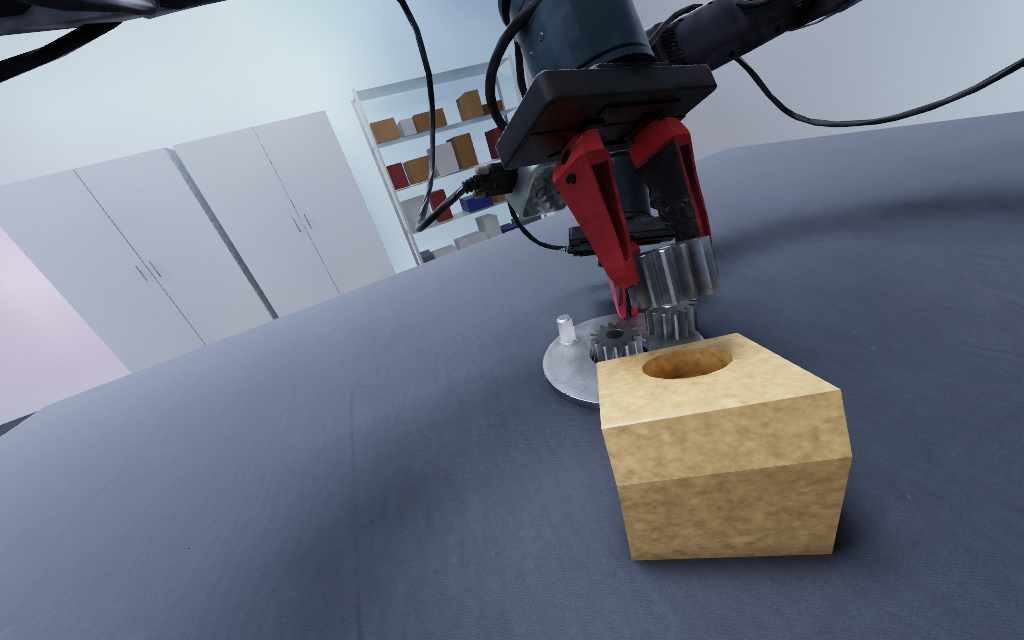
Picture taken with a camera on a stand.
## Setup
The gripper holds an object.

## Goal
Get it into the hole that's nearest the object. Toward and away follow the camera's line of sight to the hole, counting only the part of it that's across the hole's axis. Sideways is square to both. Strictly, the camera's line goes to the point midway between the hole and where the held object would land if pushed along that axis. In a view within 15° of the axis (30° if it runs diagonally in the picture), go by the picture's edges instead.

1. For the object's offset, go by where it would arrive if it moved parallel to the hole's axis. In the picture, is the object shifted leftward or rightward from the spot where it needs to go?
It's shifted rightward.
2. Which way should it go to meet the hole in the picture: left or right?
Left
